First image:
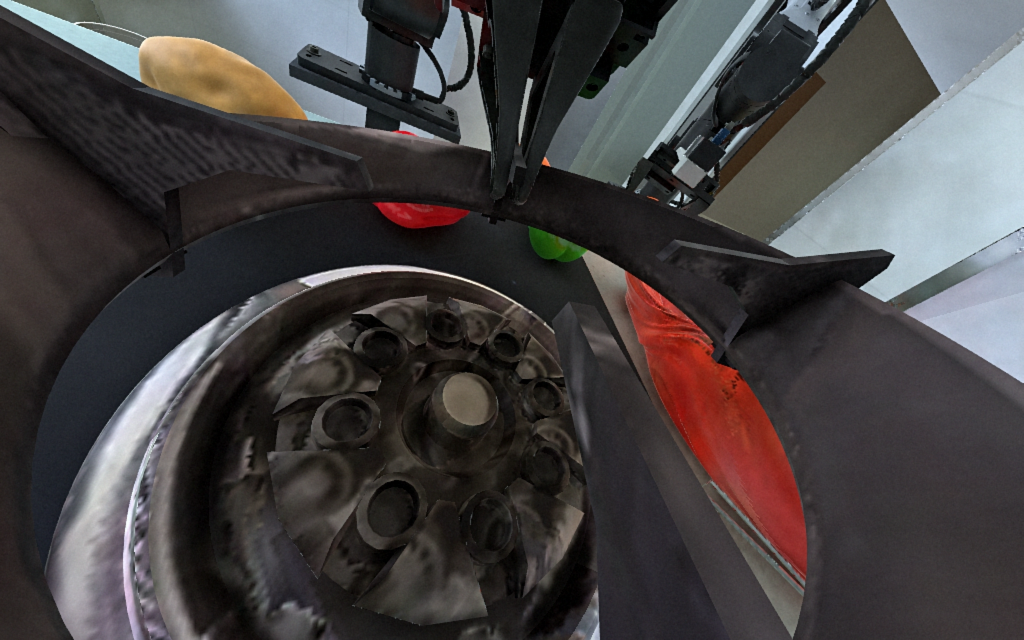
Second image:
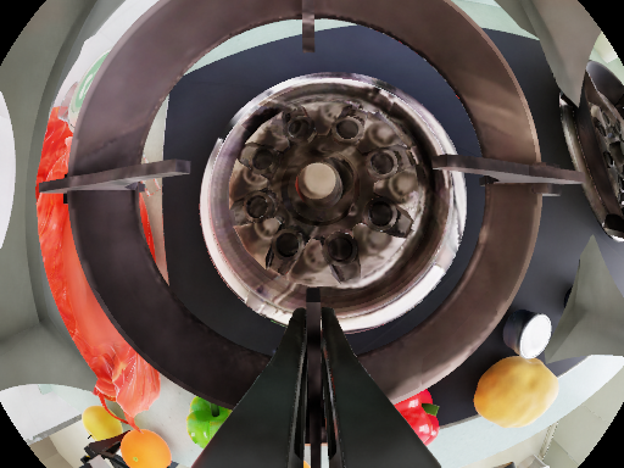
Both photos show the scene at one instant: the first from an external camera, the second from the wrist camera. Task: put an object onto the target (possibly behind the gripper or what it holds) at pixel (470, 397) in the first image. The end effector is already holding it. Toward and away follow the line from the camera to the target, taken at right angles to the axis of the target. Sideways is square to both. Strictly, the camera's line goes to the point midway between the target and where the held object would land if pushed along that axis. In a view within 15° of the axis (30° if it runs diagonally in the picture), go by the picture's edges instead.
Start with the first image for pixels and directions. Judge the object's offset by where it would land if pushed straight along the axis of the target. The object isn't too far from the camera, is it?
Yes, it is.
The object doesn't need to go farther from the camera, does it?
No, it doesn't.
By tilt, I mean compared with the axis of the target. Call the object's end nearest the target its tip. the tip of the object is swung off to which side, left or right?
right
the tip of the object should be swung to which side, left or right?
left
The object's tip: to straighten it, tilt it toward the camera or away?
Away, by 4.1°.
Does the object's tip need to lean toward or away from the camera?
It needs to lean away from the camera.
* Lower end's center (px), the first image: (498, 328)
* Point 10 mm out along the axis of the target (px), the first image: (478, 386)
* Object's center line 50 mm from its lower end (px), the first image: (540, 201)
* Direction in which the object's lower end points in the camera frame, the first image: [-0.27, 0.76, 0.59]
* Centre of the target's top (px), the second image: (316, 180)
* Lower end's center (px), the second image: (311, 176)
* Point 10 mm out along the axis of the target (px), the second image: (314, 176)
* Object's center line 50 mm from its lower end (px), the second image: (310, 153)
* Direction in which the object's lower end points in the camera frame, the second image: [0.00, -0.09, 1.00]
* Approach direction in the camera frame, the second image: [0.16, 0.06, 0.98]
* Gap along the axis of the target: 39.4 mm
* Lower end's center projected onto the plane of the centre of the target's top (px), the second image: (321, 193)
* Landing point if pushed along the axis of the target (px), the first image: (466, 378)
